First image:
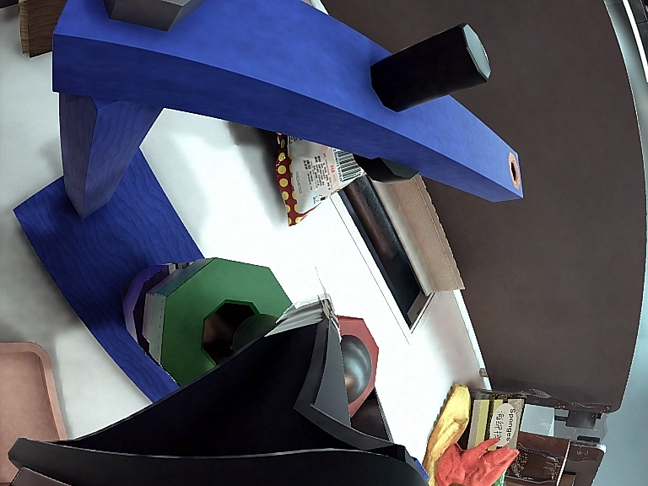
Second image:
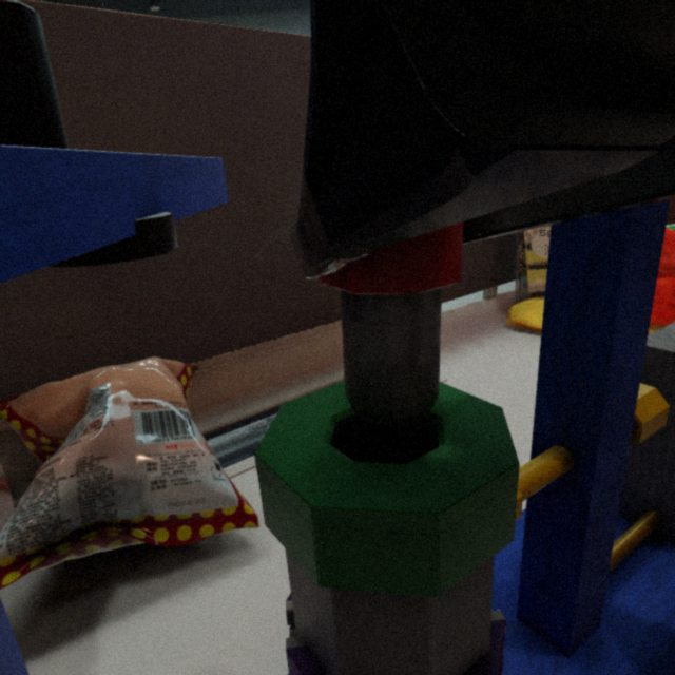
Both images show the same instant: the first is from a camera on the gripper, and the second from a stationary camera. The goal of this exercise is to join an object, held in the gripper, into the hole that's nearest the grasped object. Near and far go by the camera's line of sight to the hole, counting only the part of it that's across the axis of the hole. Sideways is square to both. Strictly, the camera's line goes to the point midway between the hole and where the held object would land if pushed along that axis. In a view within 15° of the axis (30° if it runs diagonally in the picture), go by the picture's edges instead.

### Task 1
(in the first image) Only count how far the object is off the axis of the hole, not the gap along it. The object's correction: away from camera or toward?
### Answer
Toward the camera.
